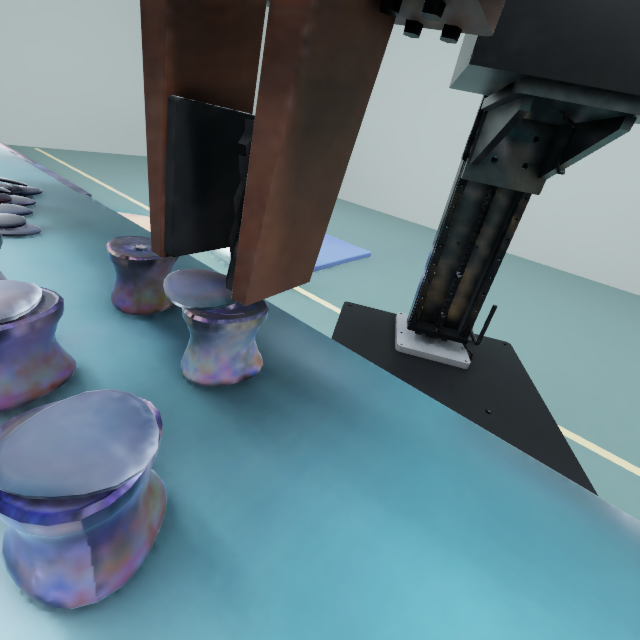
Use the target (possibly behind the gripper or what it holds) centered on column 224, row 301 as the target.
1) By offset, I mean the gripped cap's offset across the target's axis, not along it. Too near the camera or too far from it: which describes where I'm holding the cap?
Too near the camera.

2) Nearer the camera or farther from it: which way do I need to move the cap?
Farther from it.

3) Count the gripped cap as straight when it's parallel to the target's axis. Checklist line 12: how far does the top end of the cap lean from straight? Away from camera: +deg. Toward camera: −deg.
-3°

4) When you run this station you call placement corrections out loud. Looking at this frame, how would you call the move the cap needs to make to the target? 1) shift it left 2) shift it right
2
